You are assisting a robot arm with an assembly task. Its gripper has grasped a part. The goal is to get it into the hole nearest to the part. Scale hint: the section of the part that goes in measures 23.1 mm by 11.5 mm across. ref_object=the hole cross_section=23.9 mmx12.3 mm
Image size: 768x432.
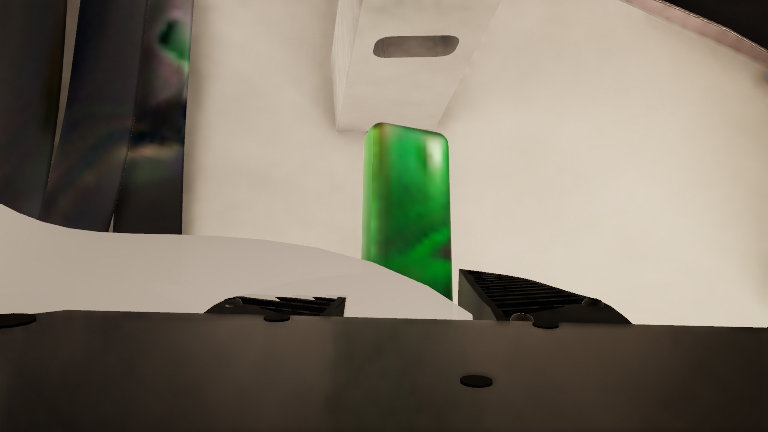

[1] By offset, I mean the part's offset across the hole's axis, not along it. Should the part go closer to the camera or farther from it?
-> Closer

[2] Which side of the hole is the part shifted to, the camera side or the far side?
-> The far side, 3 mm.

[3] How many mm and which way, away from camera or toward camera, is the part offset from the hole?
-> 3 mm away from the camera.

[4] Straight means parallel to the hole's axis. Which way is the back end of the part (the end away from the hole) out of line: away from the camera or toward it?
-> Toward it

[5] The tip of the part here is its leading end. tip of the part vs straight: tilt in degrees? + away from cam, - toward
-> +8°

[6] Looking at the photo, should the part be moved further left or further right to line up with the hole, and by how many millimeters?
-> Further right, 5 mm

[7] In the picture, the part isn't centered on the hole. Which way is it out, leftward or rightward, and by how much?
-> Leftward, 5 mm

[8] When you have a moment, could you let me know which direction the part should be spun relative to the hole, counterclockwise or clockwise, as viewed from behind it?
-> Counterclockwise

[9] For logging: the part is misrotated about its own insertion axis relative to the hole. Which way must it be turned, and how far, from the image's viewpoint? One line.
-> counterclockwise 11 degrees

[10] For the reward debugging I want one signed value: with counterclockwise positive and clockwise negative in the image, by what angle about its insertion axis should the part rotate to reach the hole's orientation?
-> 11°

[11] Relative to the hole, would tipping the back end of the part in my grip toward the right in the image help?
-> Yes

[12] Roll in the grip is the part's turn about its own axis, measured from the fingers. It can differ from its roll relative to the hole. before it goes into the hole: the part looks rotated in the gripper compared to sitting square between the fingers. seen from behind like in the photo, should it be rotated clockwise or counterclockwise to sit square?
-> counterclockwise
